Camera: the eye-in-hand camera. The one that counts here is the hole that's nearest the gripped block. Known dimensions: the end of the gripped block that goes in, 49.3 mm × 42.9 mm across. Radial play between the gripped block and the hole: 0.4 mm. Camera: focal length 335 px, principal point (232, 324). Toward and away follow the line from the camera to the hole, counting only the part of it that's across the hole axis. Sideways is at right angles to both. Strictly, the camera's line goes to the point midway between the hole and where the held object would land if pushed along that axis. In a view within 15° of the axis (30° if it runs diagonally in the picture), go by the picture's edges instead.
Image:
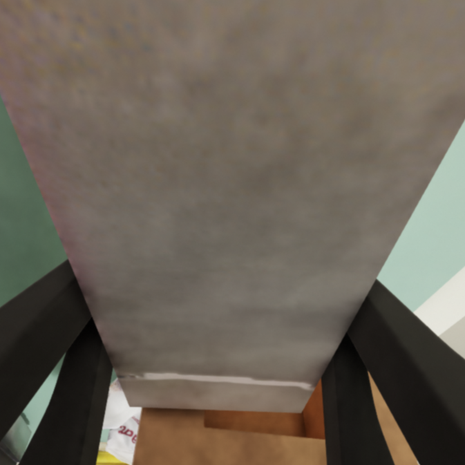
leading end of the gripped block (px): (219, 346)
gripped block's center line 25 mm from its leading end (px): (219, 294)
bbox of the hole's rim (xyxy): [203, 313, 354, 442]
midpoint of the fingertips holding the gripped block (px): (223, 266)
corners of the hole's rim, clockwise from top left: (208, 313), (329, 335), (354, 442), (203, 427)
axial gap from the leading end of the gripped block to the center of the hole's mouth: 7.3 mm
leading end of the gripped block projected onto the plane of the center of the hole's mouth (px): (213, 358)
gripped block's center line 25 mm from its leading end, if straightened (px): (243, 295)
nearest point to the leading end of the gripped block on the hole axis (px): (285, 362)

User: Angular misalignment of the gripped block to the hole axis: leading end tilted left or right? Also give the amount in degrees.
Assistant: 11.8° right

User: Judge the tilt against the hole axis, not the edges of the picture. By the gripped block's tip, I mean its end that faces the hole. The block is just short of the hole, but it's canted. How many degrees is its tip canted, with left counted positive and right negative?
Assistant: -11.8°

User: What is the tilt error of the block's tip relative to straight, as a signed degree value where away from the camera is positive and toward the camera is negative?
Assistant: +8.5°

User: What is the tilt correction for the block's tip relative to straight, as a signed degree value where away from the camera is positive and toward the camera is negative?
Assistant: -8.5°

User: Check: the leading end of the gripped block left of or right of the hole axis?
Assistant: left

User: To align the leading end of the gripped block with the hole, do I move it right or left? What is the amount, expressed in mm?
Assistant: 20.9 mm right

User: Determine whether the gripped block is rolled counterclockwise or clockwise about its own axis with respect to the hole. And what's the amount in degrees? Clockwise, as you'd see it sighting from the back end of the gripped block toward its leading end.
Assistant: 1.5° clockwise
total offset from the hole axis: 22.8 mm
